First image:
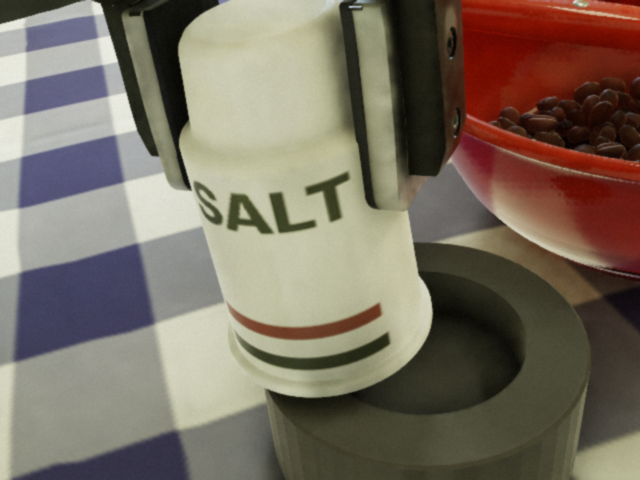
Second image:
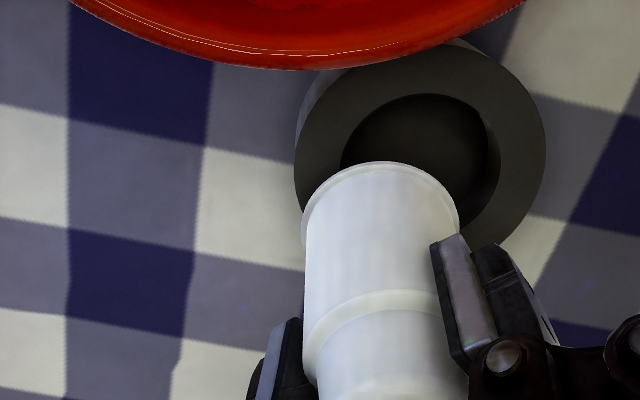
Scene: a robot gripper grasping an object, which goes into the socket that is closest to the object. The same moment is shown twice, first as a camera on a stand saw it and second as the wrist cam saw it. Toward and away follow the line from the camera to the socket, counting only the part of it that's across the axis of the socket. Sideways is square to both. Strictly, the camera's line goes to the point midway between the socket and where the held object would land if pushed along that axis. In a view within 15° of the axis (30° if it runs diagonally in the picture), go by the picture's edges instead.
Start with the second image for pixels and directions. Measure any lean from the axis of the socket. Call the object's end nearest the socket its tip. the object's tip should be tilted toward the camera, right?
no
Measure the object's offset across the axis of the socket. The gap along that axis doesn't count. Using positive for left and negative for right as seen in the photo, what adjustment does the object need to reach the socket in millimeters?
-16.2 mm
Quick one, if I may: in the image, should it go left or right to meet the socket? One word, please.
right
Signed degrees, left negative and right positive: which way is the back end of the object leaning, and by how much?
-4°
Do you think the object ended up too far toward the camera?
No
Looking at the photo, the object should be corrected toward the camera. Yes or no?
Yes
